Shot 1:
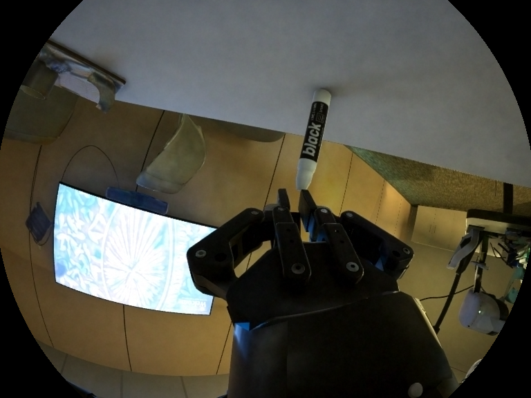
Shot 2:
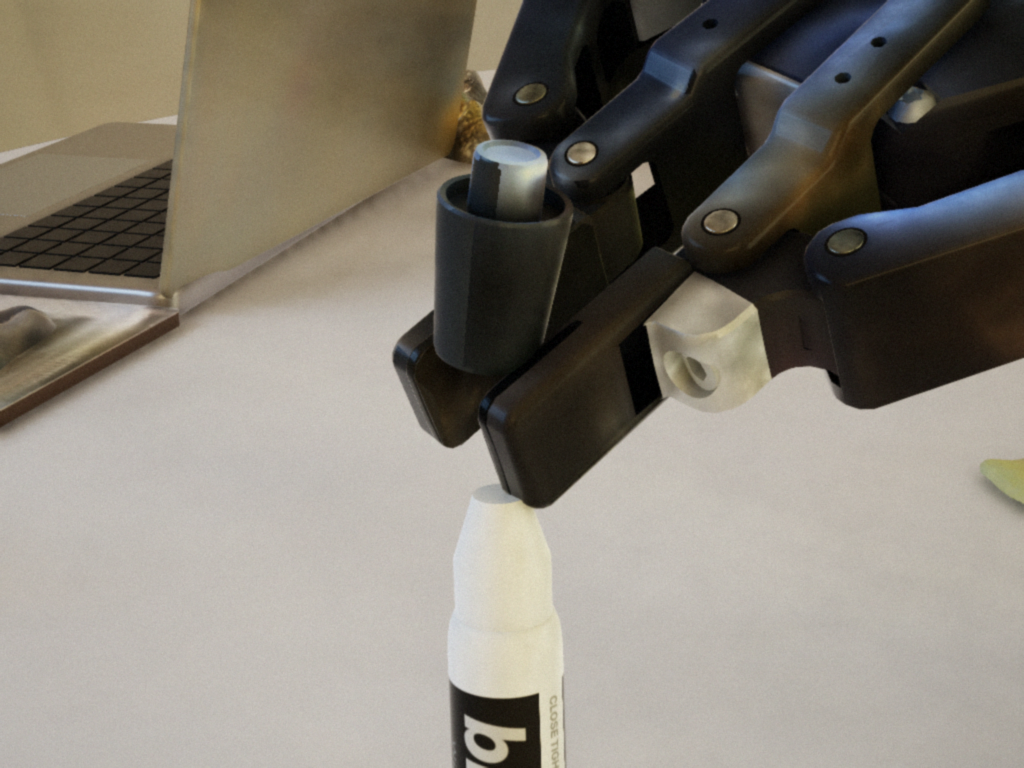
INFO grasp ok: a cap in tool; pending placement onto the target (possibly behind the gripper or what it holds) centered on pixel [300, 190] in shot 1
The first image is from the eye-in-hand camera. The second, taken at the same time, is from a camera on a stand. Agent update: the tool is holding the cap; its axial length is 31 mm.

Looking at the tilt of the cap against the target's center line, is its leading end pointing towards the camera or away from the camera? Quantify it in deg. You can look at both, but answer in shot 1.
Towards, 2°
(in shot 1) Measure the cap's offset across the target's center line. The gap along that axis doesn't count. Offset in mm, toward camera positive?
2 mm
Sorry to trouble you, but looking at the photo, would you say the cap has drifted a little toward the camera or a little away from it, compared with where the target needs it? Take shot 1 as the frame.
toward
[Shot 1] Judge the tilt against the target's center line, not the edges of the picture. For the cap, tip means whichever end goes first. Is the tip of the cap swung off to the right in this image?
No.
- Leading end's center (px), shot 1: (292, 212)
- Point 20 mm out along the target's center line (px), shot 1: (295, 212)
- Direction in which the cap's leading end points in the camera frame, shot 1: [0.06, -1.00, 0.04]
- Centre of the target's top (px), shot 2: (500, 493)
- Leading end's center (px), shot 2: (486, 352)
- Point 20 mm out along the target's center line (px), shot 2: (495, 362)
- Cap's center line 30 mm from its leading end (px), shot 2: (510, 155)
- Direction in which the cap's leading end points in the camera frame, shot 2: [-0.12, 0.88, 0.45]
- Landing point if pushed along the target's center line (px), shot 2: (491, 486)
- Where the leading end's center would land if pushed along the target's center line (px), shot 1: (297, 189)
